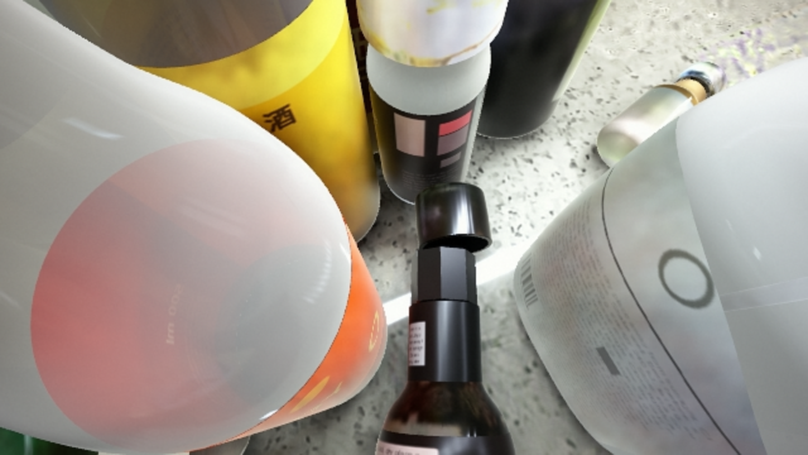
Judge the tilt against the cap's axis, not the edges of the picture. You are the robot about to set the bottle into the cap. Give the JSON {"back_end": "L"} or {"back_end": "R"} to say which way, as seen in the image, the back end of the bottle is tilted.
{"back_end": "L"}
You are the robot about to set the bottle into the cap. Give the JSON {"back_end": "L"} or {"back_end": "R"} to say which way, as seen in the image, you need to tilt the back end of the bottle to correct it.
{"back_end": "R"}
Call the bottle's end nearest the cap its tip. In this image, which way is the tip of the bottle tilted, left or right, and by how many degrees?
Right, 5 degrees
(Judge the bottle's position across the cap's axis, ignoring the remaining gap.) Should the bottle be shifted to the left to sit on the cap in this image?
No
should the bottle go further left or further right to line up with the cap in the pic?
further right
